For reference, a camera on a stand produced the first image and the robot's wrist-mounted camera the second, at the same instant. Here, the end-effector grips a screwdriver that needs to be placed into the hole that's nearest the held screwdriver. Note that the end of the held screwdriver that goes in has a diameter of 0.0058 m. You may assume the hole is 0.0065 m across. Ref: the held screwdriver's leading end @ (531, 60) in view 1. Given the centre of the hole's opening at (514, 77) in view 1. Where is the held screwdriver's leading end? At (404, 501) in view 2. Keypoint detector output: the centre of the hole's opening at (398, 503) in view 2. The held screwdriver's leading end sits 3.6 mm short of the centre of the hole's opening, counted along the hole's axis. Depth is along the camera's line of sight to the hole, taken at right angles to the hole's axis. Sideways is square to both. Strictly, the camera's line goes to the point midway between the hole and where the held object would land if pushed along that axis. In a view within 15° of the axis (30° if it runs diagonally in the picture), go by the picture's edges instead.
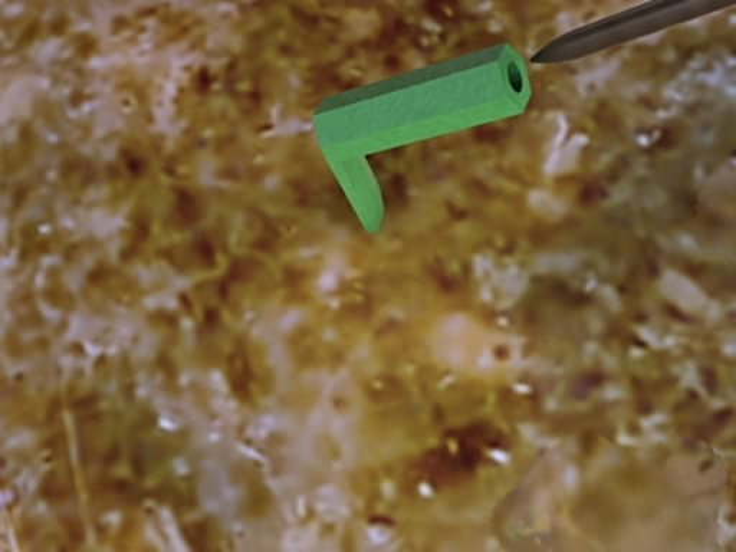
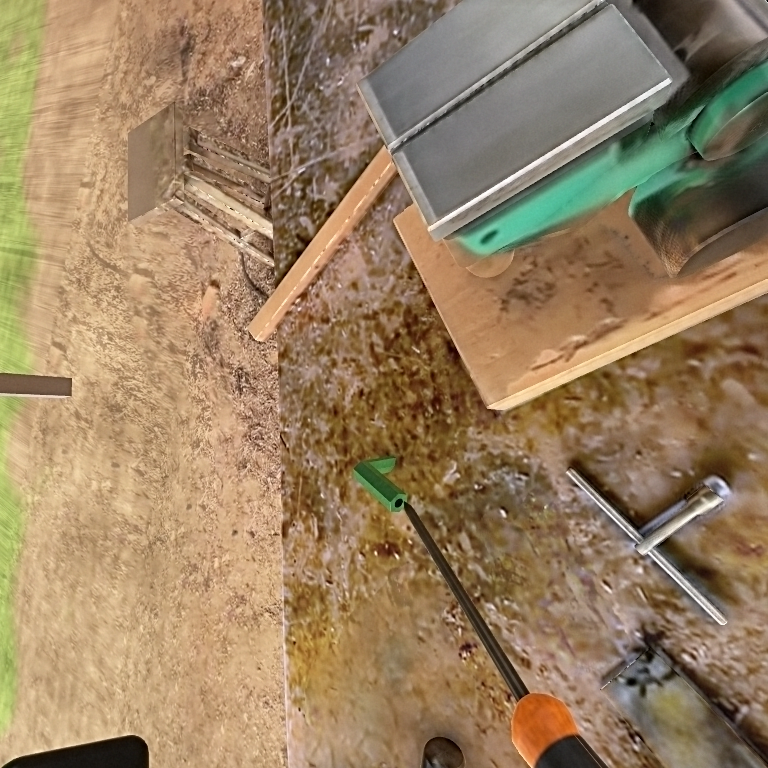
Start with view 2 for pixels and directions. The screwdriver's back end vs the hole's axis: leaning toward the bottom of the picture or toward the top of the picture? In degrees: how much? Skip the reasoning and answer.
12° down
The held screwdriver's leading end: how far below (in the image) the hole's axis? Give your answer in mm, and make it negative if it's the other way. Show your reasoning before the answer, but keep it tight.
Leading end at (404, 501), hole at (398, 503)
Gap along the axis ≈ 3.6 mm
Pushed straight in, it lands at (400, 498)
Its miss has a component of 4.5 px toward the top of the picture
Scale that way ≈ 1.62 px/mm
Offset = 4.5 / 1.62 = 2.8 mm
Answer: -2.8
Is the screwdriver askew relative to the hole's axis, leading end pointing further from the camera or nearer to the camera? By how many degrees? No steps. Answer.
11° further
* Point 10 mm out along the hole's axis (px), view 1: (560, 64)
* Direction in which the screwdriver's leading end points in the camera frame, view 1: [-0.64, 0.13, 0.75]
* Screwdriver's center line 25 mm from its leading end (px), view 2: (419, 527)
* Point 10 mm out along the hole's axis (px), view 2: (408, 511)
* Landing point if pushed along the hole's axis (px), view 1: (515, 65)
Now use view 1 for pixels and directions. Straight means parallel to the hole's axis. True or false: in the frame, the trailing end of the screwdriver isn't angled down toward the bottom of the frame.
True
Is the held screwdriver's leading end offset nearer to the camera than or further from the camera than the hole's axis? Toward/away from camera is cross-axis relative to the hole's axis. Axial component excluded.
Further
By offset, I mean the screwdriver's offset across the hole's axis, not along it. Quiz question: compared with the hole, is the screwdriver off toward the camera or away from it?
Away from it
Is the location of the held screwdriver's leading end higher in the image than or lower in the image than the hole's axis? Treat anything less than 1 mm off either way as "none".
Higher
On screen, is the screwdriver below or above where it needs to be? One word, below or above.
above
